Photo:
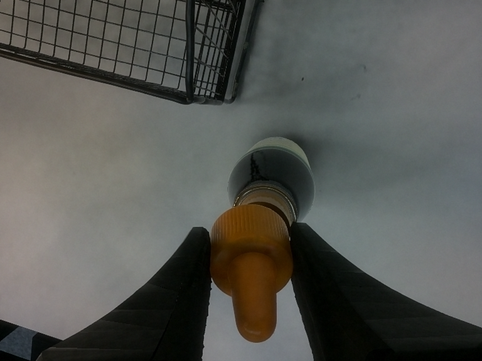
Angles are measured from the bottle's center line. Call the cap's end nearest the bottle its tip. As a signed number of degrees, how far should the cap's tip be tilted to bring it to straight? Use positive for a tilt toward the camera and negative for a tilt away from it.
-10°
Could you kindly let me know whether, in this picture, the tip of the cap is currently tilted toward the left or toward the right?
The tip is tilted toward the left.
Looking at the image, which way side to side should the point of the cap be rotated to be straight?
Right
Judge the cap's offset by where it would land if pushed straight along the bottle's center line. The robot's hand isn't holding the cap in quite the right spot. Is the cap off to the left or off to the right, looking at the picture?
It's off to the left.
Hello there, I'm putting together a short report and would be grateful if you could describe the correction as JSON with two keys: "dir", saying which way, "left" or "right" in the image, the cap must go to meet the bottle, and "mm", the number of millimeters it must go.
{"dir": "right", "mm": 3.7}
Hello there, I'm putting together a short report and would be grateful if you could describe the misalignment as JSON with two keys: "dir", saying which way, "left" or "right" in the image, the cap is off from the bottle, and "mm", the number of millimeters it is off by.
{"dir": "left", "mm": 3.7}
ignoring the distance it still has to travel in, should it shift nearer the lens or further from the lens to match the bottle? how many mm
nearer the lens, 1.3 mm
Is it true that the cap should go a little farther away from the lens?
No
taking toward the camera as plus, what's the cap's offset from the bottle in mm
-1.3 mm
